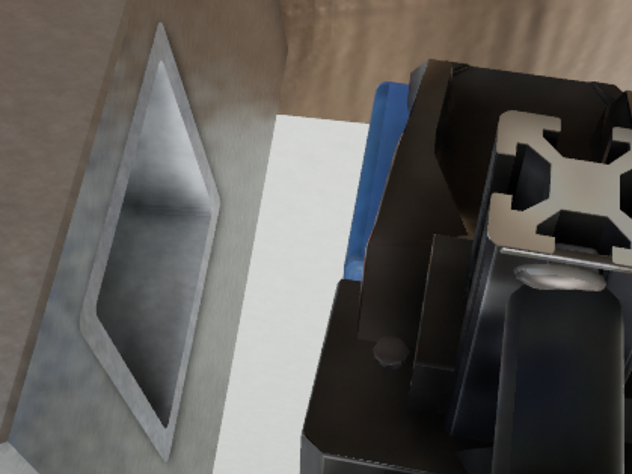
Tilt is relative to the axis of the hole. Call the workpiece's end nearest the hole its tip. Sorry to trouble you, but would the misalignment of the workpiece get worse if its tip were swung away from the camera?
No

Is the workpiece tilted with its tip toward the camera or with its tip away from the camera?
It's tilted 5° with its tip toward the camera.

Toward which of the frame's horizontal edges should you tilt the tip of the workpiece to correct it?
Toward the bottom edge
